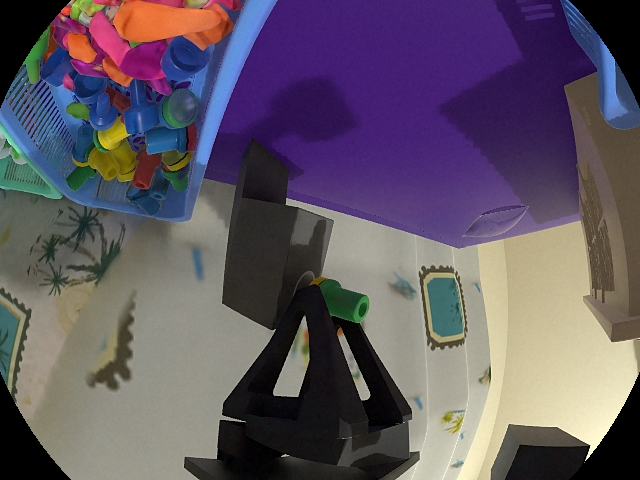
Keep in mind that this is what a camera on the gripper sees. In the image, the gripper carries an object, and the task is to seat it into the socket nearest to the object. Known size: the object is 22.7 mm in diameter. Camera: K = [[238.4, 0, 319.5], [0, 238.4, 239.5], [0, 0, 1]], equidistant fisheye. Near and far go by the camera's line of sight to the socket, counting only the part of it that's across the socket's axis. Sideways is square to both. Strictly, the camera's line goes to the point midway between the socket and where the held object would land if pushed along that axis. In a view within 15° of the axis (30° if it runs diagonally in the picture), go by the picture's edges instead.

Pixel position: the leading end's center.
(317, 295)
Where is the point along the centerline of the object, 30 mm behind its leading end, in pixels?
(360, 308)
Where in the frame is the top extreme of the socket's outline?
(310, 273)
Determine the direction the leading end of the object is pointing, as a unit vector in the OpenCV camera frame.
[-0.75, -0.10, 0.65]
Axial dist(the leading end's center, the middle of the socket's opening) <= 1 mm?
no
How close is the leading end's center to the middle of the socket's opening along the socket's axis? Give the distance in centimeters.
1.18 cm
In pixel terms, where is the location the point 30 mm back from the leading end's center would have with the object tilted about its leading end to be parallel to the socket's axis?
(365, 311)
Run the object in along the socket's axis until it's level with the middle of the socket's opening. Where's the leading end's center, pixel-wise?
(300, 289)
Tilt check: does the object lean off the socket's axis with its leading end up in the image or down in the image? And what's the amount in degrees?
down, 1 degree
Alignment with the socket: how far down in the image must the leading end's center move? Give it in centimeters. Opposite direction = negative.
+0.01
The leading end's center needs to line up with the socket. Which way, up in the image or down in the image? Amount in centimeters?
down, 0.01 cm
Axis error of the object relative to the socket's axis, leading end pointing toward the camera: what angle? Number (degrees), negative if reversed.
-16
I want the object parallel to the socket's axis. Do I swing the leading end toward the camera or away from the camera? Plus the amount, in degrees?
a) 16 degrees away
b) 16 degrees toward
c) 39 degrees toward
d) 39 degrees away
b
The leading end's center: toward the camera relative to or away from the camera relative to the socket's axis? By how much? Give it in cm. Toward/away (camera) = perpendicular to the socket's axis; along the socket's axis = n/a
toward, 0.60 cm
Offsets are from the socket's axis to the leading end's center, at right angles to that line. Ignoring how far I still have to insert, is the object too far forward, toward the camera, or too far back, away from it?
It's too far forward.
